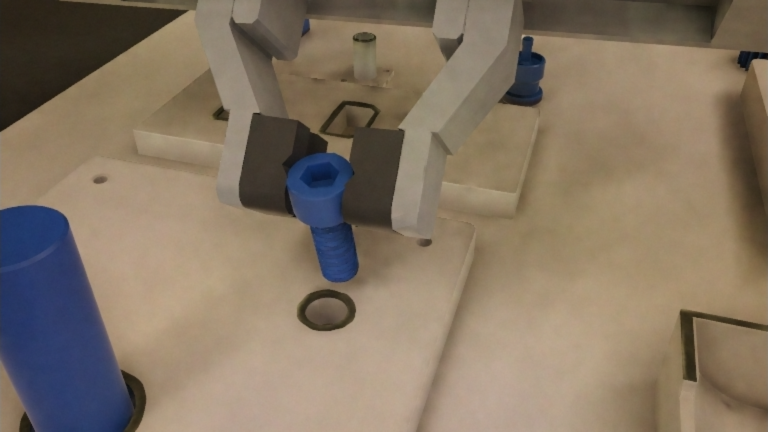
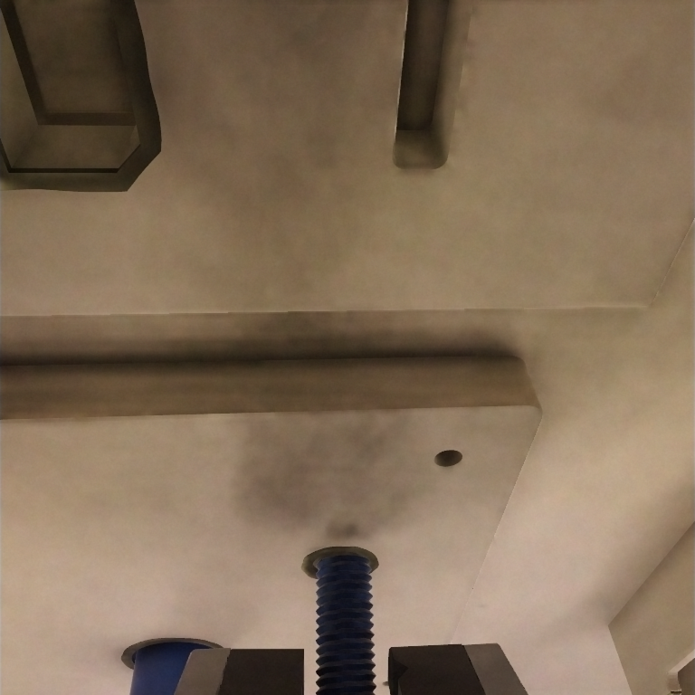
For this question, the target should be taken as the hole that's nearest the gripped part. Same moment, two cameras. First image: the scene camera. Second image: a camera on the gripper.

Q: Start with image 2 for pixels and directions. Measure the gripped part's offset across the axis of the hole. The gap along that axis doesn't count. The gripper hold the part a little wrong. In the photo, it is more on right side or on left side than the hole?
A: Right side
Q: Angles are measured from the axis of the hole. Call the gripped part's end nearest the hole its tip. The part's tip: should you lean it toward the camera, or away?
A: away
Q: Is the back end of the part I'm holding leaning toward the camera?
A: No.
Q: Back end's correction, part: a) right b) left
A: a
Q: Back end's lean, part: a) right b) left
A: b
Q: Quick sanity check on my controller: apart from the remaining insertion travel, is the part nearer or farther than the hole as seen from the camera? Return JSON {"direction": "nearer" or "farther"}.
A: {"direction": "nearer"}
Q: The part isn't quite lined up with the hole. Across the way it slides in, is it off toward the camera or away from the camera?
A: toward
